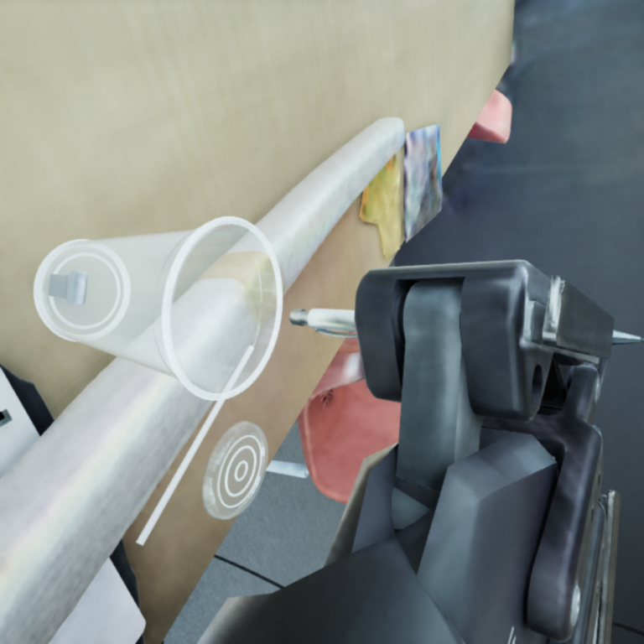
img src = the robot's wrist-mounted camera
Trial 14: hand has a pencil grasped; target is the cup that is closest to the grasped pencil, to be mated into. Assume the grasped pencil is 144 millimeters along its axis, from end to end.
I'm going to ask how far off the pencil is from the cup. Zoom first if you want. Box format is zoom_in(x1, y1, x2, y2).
zoom_in(100, 160, 370, 430)
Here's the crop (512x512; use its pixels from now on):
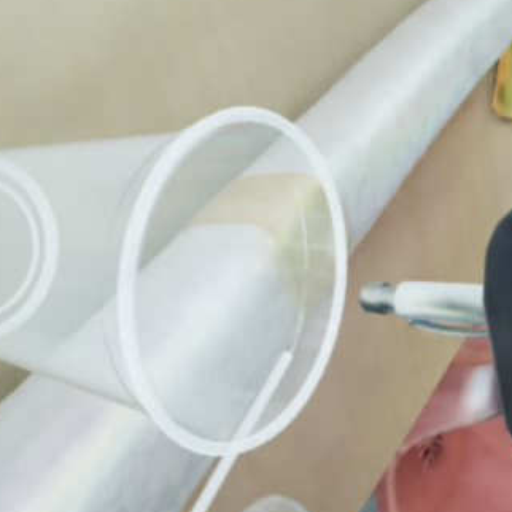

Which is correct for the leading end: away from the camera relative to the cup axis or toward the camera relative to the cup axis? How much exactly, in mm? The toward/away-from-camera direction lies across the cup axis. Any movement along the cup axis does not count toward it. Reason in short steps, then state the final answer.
Leading end at x=367, y=297, cup at x=257, y=284
Gap along the axis ≈ 30.2 mm
Pushed straight in, it lands at x=274, y=285
Its miss has a component of 16.3 px away from the camera
Scale that way ≈ 2.22 px/mm
Offset = 16.3 / 2.22 = 7.3 mm
So: Away, 7.3 mm

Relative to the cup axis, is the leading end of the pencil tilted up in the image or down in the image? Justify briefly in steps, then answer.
Leading end at x=367, y=297
20 mm back along its center line: x=431, y=301
If it were straight, that would be at x=436, y=306
The difference has a component of 4.1 px up in the image
At about 4.0 px/mm, that's 4.1 / 4.0 = 1.0 mm
Its tail end leans asin(1.0 / 20) = 3° that way, so its leading end points down in the image
So: Down

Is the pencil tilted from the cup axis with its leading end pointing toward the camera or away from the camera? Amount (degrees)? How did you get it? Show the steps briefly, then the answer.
If it were straight, the pencil would be seen about 60° from end-on
It's seen about 52° from end-on
Its tail end leans 60 - 52 = 8° toward the camera, so its leading end points away from the camera
So: Away, 8°
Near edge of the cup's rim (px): x=140, y=269
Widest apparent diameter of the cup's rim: 321 px
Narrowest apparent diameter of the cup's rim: 201 px
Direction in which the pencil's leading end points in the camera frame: [-0.82, -0.05, 0.57]
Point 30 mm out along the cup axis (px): x=353, y=296
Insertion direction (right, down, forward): [-0.89, -0.11, 0.44]
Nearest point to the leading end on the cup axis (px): x=353, y=297
